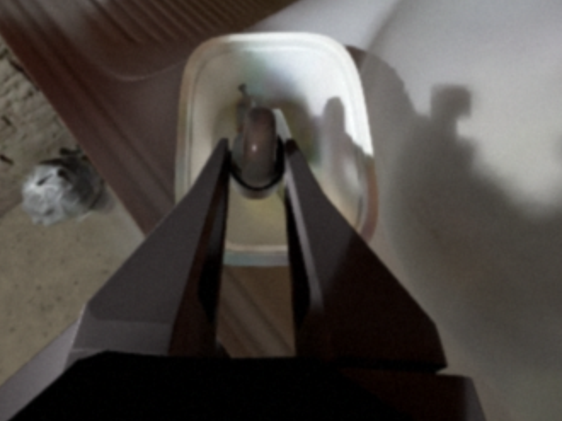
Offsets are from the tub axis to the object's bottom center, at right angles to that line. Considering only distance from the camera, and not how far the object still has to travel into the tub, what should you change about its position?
Move it farther from the camera
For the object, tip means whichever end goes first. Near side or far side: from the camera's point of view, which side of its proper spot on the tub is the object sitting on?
Near side
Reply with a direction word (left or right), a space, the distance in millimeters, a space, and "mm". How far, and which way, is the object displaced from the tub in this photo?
left 4.3 mm
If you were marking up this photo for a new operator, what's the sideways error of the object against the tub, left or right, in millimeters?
Left, 4.3 mm
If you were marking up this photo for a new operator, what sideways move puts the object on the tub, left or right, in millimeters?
Right, 4.3 mm
